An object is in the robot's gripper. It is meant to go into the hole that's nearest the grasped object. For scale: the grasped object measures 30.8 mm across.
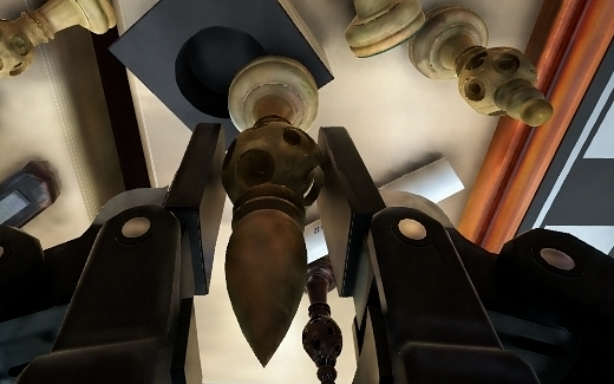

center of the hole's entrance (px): (223, 75)
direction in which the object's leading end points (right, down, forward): [0.00, -0.53, 0.85]
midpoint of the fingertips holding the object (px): (270, 154)

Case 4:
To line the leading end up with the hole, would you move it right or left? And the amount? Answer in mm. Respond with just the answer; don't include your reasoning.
left, 17.8 mm

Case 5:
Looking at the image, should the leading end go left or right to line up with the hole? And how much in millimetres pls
left, 17.8 mm
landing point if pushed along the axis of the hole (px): (273, 95)
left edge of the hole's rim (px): (174, 67)
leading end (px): (273, 96)

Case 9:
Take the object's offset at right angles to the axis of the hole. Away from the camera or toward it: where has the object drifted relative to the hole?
Away from it

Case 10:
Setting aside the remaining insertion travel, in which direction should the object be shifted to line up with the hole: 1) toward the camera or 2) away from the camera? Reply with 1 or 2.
1
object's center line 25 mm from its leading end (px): (273, 132)
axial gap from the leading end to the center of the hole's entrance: 1.2 mm
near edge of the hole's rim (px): (229, 26)

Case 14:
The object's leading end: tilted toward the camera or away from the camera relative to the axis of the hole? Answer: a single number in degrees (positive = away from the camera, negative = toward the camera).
0
